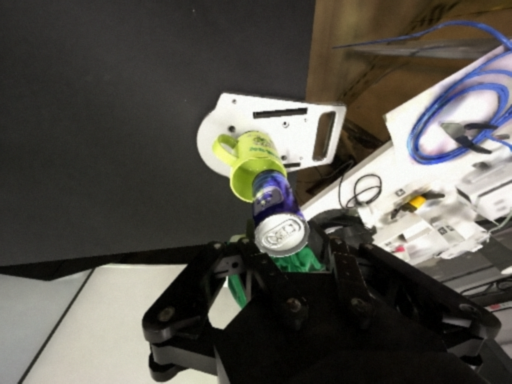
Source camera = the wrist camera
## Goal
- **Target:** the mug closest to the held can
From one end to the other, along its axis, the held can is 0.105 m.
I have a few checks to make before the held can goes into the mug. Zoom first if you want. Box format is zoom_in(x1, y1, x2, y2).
zoom_in(180, 110, 360, 290)
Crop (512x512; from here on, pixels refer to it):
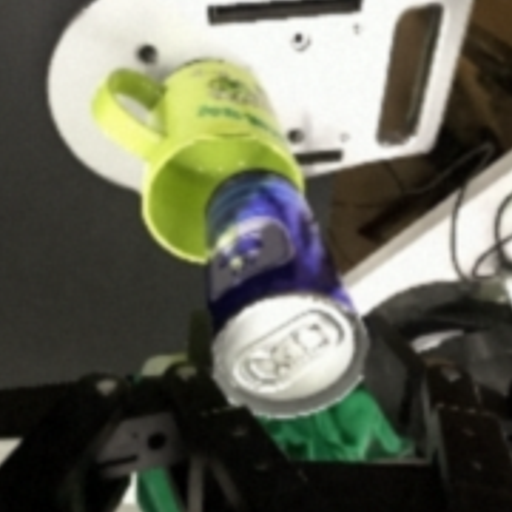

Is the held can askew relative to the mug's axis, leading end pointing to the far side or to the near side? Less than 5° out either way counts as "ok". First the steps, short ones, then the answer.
Leading end at (255, 216)
50 mm back along its center line: (268, 269)
If it were straight, that would be at (271, 287)
The difference has a component of 17.0 px to the near side
At about 1.63 px/mm, that's 17.0 / 1.63 = 10.4 mm
Its rear end leans asin(10.4 / 50) = 12° that way, so its leading end points to the far side
=> far side

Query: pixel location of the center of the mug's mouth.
(224, 205)

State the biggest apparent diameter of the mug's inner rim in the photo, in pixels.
153 px

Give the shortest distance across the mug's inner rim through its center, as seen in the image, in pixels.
121 px

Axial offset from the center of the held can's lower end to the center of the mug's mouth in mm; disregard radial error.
11.7 mm

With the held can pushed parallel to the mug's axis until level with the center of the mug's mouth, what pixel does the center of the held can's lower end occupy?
(252, 202)
